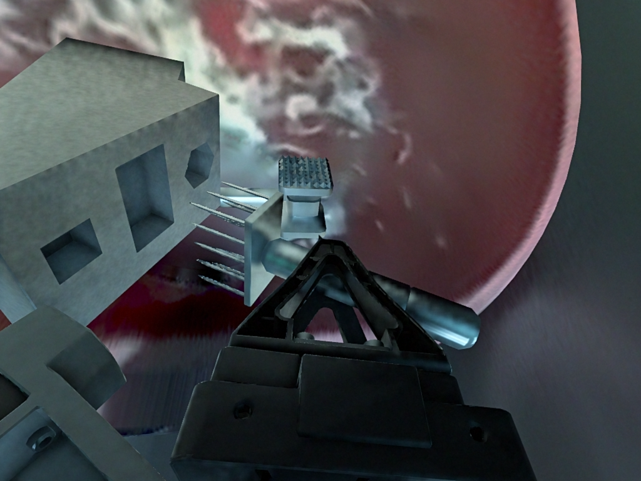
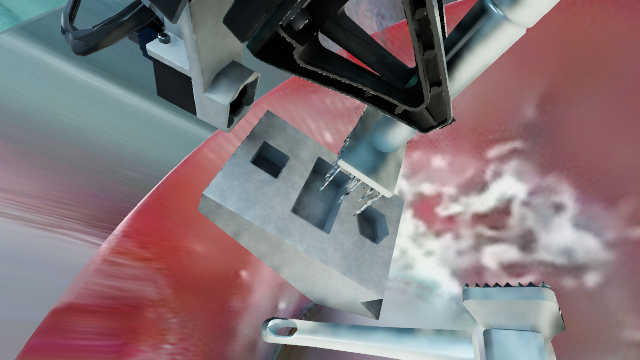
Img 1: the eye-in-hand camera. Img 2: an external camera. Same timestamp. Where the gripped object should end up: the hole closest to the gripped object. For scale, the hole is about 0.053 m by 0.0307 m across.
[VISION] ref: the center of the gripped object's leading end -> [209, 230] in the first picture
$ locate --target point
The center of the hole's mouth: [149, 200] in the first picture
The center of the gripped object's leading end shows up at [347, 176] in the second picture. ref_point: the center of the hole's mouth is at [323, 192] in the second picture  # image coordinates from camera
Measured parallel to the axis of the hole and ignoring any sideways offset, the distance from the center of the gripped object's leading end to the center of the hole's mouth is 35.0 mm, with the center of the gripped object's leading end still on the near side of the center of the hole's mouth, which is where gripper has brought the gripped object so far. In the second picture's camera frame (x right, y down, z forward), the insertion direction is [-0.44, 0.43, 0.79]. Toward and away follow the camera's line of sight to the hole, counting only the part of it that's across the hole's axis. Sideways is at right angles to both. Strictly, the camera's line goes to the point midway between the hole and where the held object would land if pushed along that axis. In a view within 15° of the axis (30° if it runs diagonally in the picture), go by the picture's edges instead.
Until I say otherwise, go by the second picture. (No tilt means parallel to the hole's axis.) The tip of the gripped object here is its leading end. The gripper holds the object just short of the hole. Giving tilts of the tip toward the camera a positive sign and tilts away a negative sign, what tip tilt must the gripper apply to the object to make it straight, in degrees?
-3°

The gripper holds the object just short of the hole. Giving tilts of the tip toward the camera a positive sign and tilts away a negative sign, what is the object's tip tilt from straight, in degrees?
+3°

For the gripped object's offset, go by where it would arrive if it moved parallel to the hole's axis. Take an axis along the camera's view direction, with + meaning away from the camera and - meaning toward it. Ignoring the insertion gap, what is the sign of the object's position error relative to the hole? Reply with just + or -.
-

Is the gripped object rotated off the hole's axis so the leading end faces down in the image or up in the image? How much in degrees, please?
down, 4 deg

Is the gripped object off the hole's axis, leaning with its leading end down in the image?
yes

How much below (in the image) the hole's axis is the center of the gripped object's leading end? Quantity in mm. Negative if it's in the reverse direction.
2.6

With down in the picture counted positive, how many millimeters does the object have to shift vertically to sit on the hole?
-2.6 mm

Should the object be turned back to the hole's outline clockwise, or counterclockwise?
counterclockwise

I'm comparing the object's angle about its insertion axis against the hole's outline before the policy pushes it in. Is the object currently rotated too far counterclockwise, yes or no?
No.

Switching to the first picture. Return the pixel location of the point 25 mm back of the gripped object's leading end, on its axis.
[251, 246]

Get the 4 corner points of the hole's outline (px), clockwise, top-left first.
[114, 168], [163, 143], [174, 222], [136, 253]

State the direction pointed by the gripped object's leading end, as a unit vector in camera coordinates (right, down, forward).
[-0.92, -0.33, 0.21]

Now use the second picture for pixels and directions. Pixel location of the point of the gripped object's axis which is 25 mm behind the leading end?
[370, 152]

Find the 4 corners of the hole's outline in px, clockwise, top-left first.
[318, 156], [351, 177], [329, 235], [290, 211]

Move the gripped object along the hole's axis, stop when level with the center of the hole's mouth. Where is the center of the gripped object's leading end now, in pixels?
[322, 198]

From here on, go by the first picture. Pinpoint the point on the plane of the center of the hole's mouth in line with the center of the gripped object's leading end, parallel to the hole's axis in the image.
[152, 206]

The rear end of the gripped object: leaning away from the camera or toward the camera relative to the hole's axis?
toward

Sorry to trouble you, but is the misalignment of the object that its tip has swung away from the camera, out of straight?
Yes
